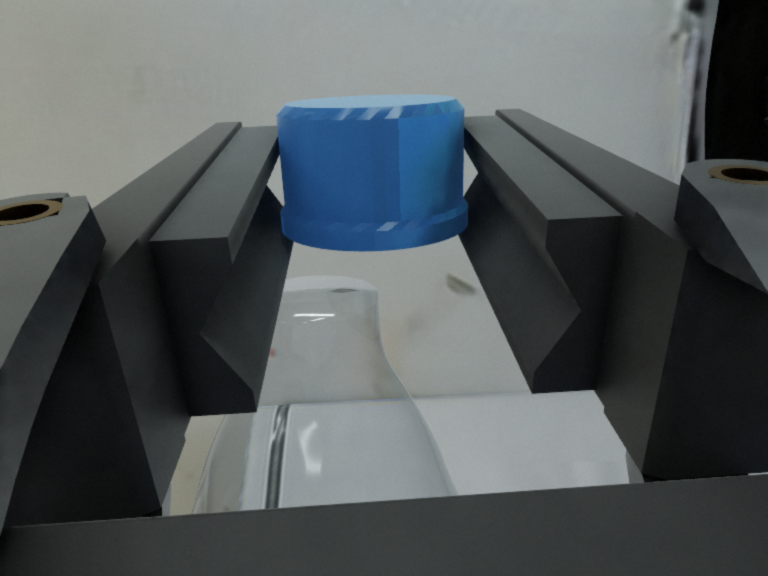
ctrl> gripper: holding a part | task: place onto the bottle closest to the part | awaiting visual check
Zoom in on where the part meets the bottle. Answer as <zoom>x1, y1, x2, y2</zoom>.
<zoom>250, 10, 680, 440</zoom>
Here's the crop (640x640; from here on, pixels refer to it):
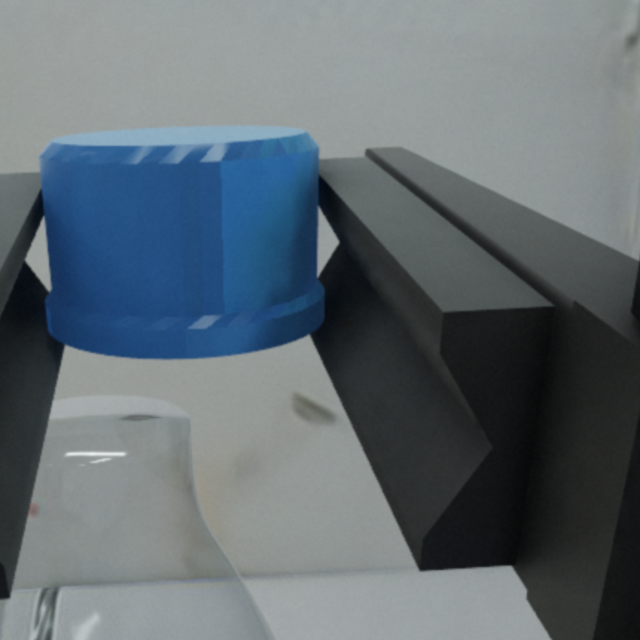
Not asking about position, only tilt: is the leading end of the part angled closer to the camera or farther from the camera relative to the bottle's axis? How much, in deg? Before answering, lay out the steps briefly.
If it were straight, the part would be seen about 78° from end-on
It's seen about 75° from end-on
Its top leans 78 - 75 = 3° closer to the camera, so its leading end points farther from the camera
Final answer: 3° farther
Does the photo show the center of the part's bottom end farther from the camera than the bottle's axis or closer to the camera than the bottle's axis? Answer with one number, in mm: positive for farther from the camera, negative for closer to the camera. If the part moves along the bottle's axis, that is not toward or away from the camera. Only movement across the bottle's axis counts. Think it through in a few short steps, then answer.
Leading end at (186, 317), bottle at (90, 424)
Gap along the axis ≈ 14.9 mm
Pushed straight on, it lands at (190, 434)
Its miss has a component of 16.4 px closer to the camera
Scale that way ≈ 2.59 px/mm
Offset = 16.4 / 2.59 = 6.3 mm
Final answer: -6.3
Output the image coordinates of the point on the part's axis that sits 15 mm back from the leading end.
(180, 188)
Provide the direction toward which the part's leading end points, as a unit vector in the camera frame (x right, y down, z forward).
[0.03, 0.93, 0.37]
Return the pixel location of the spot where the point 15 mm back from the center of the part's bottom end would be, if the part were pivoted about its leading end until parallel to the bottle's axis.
(180, 188)
